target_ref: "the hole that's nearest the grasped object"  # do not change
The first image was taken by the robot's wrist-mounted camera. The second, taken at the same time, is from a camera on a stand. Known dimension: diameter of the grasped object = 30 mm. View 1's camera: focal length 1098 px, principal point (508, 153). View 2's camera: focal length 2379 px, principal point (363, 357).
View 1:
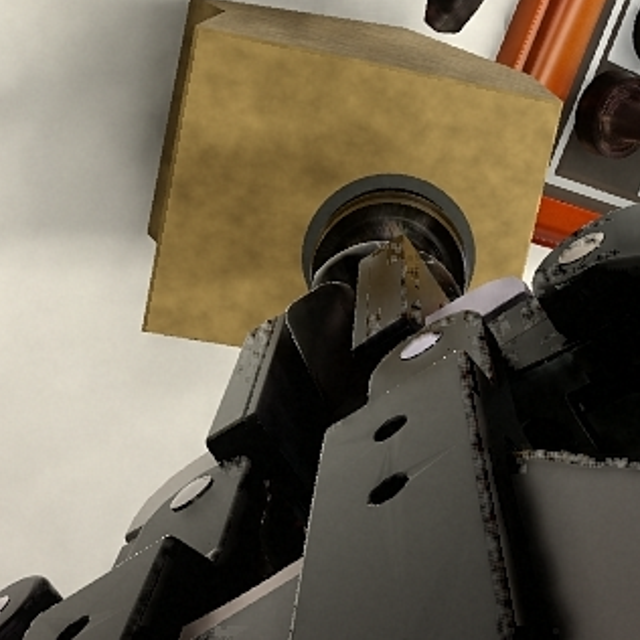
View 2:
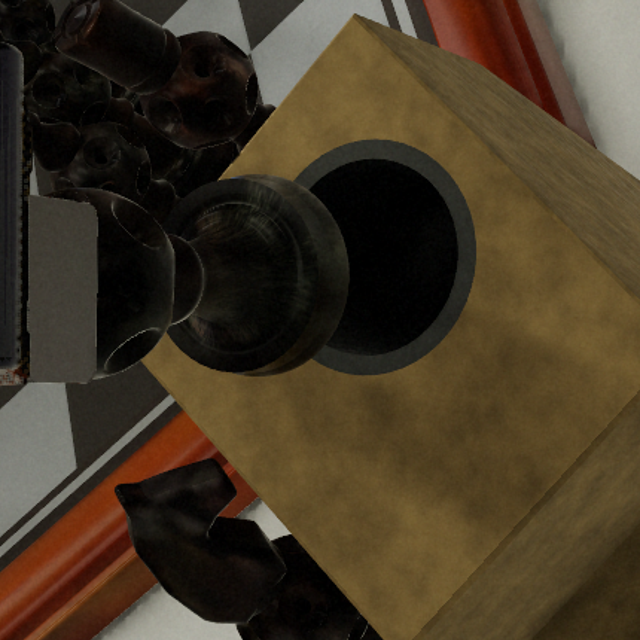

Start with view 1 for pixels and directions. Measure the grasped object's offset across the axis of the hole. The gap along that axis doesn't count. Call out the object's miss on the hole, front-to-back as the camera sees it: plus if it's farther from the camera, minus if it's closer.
-6.2 mm
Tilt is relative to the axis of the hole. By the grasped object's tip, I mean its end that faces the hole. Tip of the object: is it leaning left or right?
Right.
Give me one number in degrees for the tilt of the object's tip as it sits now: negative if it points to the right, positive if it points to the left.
-2.9°
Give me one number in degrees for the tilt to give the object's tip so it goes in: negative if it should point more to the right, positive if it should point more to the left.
+2.9°
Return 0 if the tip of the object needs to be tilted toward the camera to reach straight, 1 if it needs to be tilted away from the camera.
0
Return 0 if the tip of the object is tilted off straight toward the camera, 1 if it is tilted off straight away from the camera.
1
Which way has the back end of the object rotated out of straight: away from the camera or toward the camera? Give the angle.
Toward the camera, 4.4°
